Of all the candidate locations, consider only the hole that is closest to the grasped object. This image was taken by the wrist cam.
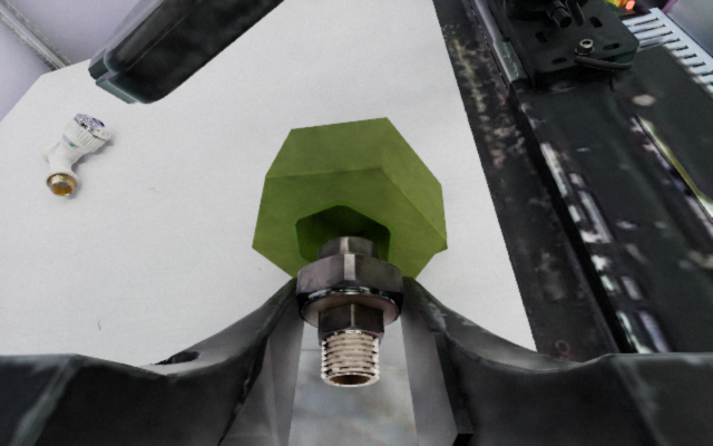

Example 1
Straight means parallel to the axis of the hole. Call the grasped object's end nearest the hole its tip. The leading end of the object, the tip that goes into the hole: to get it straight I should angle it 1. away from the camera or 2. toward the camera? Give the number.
1

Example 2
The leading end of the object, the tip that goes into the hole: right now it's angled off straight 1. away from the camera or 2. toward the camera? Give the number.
2

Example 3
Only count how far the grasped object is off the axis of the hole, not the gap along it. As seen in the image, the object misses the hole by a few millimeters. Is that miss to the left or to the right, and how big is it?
To the right, 3.7 mm

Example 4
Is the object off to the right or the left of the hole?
It's off to the right.

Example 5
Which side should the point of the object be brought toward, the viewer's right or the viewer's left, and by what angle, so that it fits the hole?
The viewer's right, 9°

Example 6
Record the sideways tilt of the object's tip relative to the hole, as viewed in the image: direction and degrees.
Left, 9°

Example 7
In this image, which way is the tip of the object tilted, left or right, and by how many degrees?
Left, 9 degrees
